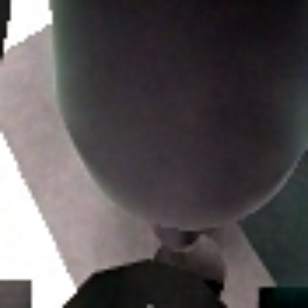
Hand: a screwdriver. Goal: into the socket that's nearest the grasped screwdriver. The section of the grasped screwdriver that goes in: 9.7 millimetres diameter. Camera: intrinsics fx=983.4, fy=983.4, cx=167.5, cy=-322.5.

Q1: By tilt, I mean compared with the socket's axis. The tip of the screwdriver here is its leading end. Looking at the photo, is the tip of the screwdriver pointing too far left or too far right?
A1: It's pointing too far left.

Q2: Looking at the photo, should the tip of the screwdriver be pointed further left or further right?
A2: It should be pointed further right.

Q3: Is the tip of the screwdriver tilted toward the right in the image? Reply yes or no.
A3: no

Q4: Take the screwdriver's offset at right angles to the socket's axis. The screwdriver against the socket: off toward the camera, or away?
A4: away

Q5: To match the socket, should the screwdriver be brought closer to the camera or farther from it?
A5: Closer
